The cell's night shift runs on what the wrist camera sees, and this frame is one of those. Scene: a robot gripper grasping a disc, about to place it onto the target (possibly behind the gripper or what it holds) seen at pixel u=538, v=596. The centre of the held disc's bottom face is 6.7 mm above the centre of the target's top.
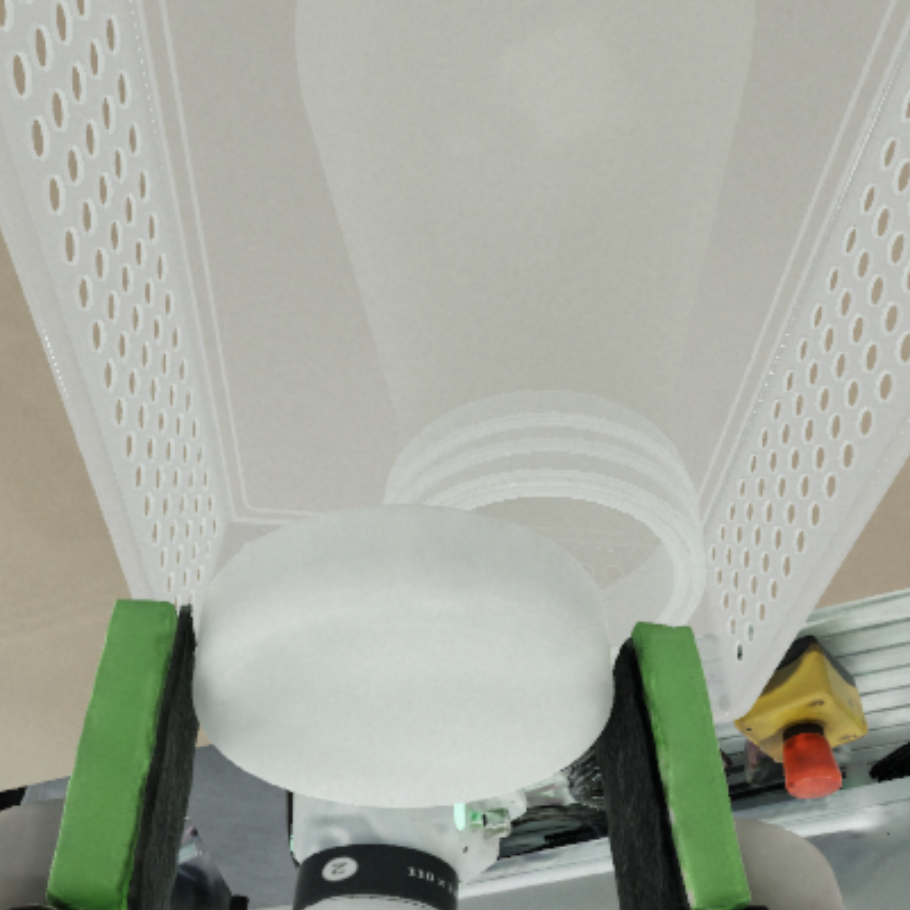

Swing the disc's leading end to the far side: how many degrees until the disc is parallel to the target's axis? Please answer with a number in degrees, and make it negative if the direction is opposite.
2.1
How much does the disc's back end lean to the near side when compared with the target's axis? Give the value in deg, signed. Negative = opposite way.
-2.1
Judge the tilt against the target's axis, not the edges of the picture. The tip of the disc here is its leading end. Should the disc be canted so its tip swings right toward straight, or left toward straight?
Right
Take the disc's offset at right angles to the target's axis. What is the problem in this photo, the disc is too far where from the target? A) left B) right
A
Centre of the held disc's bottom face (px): (406,633)
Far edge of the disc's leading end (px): (414,727)
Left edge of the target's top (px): (370,593)
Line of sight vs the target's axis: 51.8°
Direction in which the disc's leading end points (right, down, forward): [-0.03, -0.84, 0.54]
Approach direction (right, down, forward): [0.02, -0.82, 0.57]
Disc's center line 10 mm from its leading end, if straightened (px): (401,697)
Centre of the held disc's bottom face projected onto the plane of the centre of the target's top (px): (408,593)
